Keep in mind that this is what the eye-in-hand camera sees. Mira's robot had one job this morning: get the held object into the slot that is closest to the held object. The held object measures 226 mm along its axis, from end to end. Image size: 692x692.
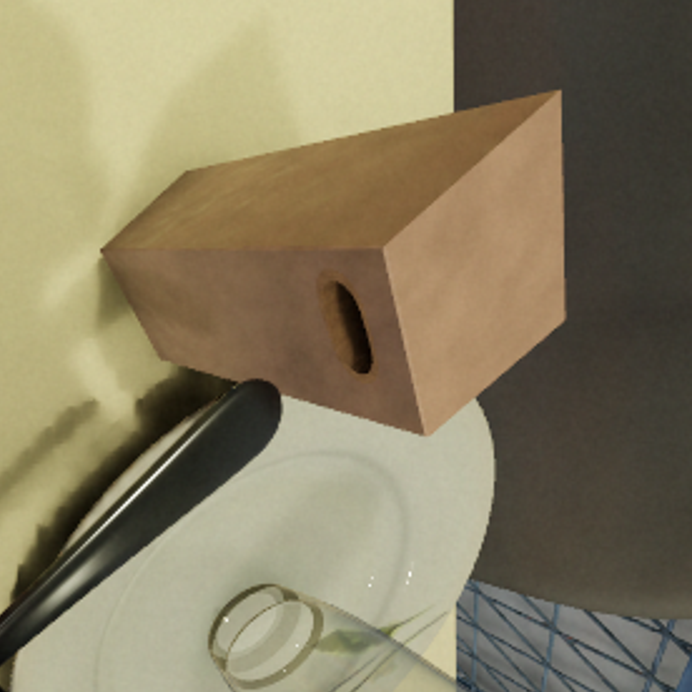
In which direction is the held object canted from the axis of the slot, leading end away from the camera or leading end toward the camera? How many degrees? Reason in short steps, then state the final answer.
If it were straight, the held object would be seen about 64° from end-on
It's seen about 61° from end-on
Its rear end leans 64 - 61 = 3° toward the camera, so its leading end points away from the camera
=> Away, 3 degrees
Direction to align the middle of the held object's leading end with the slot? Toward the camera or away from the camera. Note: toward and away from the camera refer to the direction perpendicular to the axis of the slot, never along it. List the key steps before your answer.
Leading end at (278, 392), slot at (347, 330)
Gap along the axis ≈ 12.6 mm
Pushed straight in, it lands at (320, 355)
Its miss has a component of 37.3 px away from the camera
Scale that way ≈ 2.9 px/mm
Offset = 37.3 / 2.9 = 12.9 mm
=> Toward
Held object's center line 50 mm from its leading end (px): (120, 536)
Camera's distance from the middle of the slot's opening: 13.5 cm
